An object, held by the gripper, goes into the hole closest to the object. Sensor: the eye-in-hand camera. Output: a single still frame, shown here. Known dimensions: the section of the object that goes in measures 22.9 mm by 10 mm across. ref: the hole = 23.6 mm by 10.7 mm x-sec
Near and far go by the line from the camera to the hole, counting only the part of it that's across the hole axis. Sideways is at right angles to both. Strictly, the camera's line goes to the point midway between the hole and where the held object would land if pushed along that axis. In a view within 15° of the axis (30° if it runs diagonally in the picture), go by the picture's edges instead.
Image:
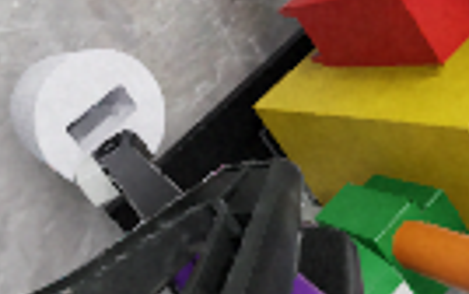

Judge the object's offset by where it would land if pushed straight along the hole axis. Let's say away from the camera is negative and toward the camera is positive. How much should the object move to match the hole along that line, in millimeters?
+5.3 mm

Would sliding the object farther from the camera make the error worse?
Yes

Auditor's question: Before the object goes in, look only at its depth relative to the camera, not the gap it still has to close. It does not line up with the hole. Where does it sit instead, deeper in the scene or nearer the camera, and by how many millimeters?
Deeper in the scene, 5.3 mm

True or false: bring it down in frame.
False

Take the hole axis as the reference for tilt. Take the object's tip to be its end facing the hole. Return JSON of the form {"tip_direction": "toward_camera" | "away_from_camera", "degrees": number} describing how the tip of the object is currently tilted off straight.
{"tip_direction": "away_from_camera", "degrees": 5}

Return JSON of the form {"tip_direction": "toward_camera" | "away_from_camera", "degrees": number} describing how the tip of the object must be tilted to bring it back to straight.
{"tip_direction": "toward_camera", "degrees": 5}

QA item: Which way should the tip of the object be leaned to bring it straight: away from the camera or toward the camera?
The tip should be leaned 5° toward the camera.

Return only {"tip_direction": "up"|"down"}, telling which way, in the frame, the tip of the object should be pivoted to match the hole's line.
{"tip_direction": "down"}

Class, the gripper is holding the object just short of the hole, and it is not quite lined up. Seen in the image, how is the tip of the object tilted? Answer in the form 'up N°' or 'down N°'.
up 8°

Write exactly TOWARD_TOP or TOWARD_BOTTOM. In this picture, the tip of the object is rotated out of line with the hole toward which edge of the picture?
TOWARD_TOP
